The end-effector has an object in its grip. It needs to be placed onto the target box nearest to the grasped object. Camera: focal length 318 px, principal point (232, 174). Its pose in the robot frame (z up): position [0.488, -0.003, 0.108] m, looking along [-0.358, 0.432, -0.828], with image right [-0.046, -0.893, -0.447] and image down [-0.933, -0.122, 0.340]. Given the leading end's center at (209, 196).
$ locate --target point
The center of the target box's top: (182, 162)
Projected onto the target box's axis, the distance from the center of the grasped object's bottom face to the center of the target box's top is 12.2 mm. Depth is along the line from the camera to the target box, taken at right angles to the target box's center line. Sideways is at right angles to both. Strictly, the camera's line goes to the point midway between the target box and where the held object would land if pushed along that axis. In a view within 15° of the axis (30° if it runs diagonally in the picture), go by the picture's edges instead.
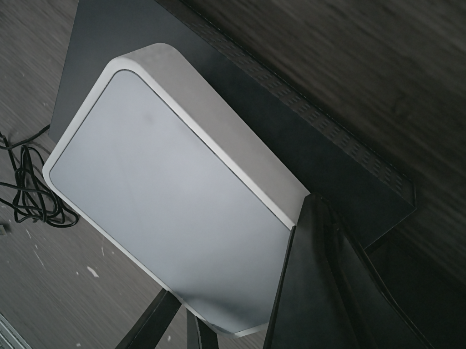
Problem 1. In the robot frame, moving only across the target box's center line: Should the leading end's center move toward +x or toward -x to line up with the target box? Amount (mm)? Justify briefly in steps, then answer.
Move toward the bottom of the picture ≈ -18.2 mm, along [-0.83, -0.56, 0.00]
Move away from the viewer ≈ 12.9 mm, along [-0.56, 0.83, 0.00]
x: -18.2 × -0.83 + 12.9 × -0.56 = 7.9 mm
Final answer: 7.9 mm +x
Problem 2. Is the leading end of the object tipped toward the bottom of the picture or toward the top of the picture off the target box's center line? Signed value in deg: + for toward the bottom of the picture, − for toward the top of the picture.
-13
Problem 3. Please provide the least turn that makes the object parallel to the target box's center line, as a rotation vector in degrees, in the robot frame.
[-8, 10, 0]
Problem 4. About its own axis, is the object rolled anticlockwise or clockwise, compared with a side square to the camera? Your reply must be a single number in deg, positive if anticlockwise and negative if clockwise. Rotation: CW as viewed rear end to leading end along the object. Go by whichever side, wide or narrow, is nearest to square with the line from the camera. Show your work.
Across its leading end, its midline runs from (112, 100) to (293, 278)
Square to the camera, that would run from (100, 126) to (316, 264)
So it's rolled about 16° clockwise
Final answer: -16
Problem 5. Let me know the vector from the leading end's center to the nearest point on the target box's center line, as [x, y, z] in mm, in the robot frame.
[7.8, 20.9, 0.0]
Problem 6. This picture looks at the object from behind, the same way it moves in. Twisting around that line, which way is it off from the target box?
Clockwise.
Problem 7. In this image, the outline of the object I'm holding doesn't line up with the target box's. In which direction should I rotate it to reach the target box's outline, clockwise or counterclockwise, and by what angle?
Counterclockwise, 14°.
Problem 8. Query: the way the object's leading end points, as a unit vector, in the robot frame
[0.17, 0.14, -0.98]
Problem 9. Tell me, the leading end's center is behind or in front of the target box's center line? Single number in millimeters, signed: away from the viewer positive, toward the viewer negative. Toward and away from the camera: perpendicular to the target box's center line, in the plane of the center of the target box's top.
-12.9
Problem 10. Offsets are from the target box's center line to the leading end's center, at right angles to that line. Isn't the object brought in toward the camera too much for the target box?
Yes
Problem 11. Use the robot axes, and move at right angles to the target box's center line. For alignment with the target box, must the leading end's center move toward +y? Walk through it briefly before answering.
Move toward the bottom of the picture ≈ -18.2 mm, along [-0.83, -0.56, 0.00]
Move away from the viewer ≈ 12.9 mm, along [-0.56, 0.83, 0.00]
y: -18.2 × -0.56 + 12.9 × 0.83 = 20.9 mm
Final answer: Yes
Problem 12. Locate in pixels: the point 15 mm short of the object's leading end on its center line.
(194, 219)
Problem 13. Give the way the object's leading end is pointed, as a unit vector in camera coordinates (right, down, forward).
[0.31, -0.51, 0.80]
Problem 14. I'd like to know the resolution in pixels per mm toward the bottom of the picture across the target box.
2.2
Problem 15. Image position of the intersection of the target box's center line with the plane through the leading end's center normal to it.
(165, 171)
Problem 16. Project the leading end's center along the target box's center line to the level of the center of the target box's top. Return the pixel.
(224, 185)
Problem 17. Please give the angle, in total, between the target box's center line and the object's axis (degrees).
13
